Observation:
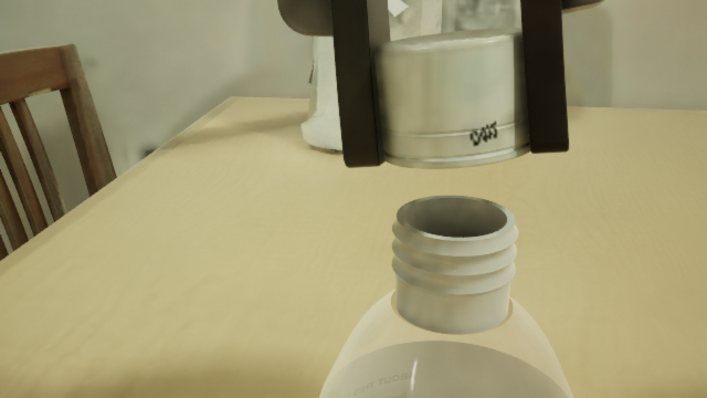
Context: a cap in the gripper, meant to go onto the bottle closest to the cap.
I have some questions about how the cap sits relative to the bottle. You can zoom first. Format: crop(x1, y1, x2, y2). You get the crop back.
crop(300, 0, 630, 330)
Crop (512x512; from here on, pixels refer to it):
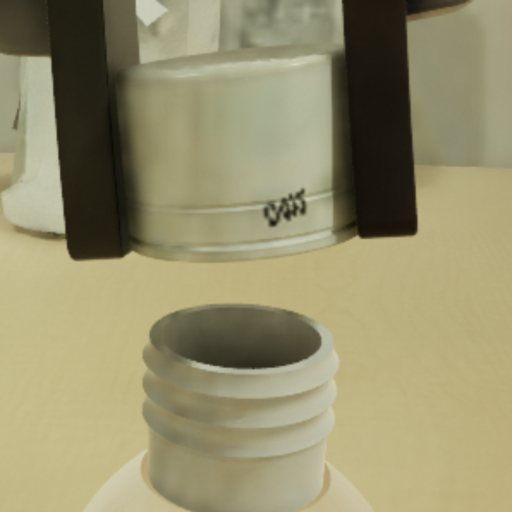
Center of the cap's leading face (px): (245, 232)
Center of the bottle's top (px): (240, 336)
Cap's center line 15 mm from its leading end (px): (236, 121)
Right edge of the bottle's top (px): (334, 340)
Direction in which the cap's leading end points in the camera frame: [0.12, 0.95, 0.27]
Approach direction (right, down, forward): [0.01, 0.93, 0.36]
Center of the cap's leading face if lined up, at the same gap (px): (244, 240)
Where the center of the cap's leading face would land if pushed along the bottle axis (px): (241, 327)

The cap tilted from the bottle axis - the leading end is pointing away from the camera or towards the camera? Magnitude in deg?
4° towards

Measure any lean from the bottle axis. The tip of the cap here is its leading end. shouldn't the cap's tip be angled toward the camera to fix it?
no

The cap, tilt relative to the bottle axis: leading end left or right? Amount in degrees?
7° right

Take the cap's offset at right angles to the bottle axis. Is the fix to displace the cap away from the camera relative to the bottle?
No
